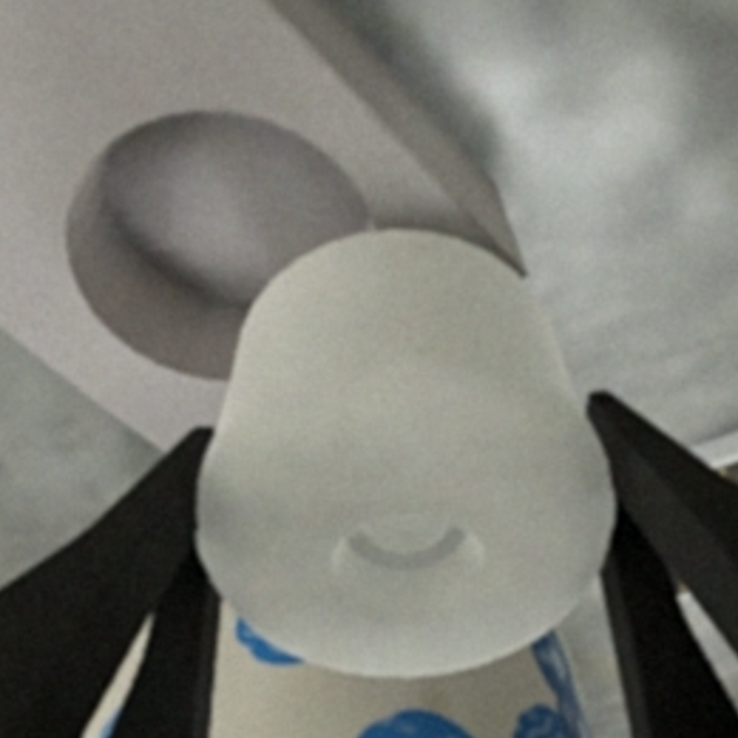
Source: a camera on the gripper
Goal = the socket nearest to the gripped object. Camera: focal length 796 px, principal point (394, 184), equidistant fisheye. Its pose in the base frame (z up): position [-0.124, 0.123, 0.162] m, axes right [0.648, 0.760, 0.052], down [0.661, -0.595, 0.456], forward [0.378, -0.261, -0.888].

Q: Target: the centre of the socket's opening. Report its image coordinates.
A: (218, 260)
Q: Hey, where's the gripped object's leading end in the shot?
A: (397, 378)
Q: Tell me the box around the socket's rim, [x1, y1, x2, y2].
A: [65, 110, 379, 382]
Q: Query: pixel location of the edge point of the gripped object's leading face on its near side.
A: (417, 229)
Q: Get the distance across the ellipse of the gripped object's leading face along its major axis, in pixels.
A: 319 px
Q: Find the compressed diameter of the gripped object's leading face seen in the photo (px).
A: 268 px
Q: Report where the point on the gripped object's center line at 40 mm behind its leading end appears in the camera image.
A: (406, 533)
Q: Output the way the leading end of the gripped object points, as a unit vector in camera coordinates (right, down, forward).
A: [-0.03, -0.32, 0.95]
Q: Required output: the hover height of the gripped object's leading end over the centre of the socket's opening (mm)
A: 15.2 mm
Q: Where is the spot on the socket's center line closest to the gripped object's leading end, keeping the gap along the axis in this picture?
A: (206, 309)
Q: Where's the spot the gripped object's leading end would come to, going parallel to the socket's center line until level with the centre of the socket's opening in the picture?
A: (392, 326)
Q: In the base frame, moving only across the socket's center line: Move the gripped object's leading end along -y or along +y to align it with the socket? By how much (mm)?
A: -y, 14.0 mm
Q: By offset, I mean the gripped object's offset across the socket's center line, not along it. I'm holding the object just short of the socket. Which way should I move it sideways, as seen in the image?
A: Left.
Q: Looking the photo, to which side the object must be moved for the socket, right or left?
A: Left
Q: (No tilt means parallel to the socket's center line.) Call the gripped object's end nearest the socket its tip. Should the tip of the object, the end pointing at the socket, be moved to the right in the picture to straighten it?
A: No
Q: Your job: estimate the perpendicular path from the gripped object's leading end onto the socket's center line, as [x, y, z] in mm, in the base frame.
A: [-33.1, -14.0, 0.0]
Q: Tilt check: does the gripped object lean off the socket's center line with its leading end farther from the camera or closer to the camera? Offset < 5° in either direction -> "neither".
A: farther
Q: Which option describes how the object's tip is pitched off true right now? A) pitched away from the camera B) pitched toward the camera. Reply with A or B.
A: A
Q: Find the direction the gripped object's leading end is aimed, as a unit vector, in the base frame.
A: [0.13, -0.08, -0.99]
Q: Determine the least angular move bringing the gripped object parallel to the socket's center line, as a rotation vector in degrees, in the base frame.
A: [4, 7, 0]
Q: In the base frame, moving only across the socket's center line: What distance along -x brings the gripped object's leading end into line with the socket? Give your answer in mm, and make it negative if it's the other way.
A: 33.1
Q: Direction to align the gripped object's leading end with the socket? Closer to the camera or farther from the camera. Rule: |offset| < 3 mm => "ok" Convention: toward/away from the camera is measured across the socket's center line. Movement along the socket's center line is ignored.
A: closer
